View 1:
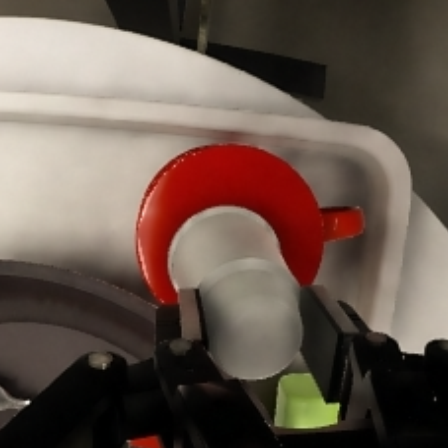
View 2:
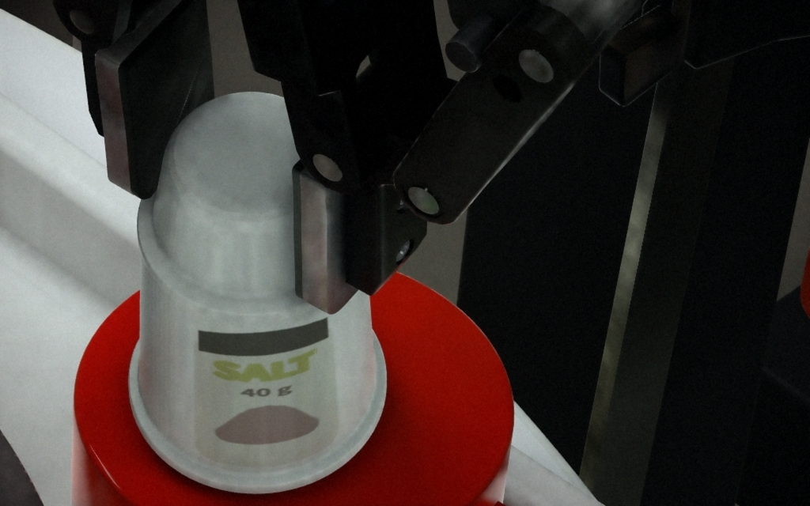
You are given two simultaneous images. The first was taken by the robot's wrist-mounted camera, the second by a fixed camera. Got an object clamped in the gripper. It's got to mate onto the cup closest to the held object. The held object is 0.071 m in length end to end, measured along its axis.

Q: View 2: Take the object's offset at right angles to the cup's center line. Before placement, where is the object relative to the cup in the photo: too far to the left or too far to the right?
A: It's too far to the left.
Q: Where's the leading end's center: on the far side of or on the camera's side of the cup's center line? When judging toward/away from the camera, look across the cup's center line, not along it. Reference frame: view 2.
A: Camera's side
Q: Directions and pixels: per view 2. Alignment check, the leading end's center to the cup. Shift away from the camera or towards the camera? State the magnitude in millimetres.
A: Away, 4.5 mm
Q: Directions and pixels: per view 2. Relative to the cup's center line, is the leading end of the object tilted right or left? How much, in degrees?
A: Right, 3 deg
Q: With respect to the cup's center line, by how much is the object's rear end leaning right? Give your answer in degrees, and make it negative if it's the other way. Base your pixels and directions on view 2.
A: -3
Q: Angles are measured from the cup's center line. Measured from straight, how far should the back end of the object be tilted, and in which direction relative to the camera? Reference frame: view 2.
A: 13°, away from the camera
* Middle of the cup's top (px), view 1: [231, 240]
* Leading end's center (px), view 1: [224, 260]
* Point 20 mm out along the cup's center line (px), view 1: [235, 245]
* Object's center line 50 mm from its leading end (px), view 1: [246, 313]
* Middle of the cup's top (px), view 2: [295, 394]
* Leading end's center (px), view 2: [257, 384]
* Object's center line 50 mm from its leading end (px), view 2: [252, 223]
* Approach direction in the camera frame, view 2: [-0.07, 0.74, 0.67]
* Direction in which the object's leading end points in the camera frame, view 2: [-0.02, 0.57, 0.82]
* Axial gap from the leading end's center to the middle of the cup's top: 6.5 mm
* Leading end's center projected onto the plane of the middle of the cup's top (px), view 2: [256, 409]
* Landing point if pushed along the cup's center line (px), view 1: [223, 258]
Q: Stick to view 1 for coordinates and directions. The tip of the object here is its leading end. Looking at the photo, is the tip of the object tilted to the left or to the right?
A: To the left.
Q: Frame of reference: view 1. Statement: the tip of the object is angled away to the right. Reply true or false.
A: false
